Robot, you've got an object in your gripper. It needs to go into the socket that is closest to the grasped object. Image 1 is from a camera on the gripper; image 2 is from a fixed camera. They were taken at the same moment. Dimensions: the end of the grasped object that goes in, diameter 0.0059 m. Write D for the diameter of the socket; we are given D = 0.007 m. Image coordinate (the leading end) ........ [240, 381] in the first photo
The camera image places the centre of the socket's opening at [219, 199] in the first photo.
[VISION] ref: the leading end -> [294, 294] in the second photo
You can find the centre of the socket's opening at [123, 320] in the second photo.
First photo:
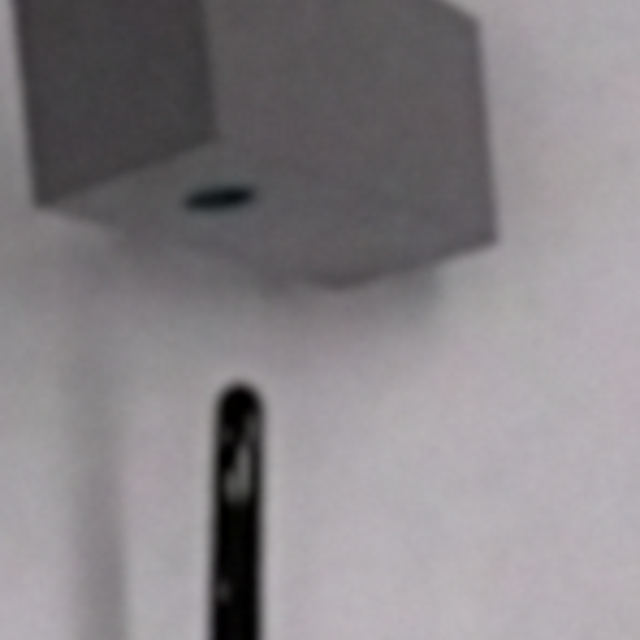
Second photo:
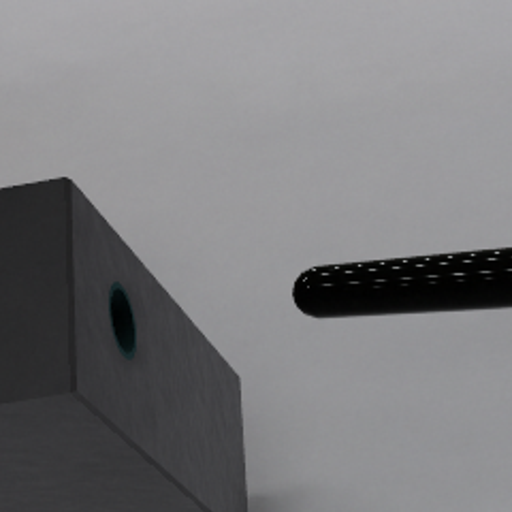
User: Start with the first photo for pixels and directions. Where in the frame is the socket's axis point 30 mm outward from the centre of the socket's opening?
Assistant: [248, 489]
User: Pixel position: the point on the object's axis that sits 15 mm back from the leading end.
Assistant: [237, 526]
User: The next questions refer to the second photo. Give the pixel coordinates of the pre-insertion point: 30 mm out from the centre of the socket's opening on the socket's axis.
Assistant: [396, 275]
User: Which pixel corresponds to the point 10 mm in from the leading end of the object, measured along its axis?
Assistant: [385, 287]
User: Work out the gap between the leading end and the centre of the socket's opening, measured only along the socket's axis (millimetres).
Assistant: 18.8 mm
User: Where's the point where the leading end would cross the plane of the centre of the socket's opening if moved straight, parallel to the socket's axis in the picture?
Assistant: [124, 322]
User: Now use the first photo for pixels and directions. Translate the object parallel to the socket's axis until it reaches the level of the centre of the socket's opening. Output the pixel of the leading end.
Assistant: [221, 200]
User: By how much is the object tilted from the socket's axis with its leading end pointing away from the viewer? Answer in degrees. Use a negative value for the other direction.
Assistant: -1
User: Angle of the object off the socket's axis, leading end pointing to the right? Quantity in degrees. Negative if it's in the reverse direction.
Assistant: 7
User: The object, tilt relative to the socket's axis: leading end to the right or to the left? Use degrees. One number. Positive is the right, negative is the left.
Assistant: 7
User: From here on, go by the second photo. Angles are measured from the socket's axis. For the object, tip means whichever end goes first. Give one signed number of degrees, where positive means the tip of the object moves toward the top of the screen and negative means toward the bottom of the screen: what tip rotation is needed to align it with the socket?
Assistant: -5
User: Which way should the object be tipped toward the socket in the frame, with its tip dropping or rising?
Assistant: dropping
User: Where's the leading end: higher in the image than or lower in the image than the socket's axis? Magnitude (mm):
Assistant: lower, 0.2 mm
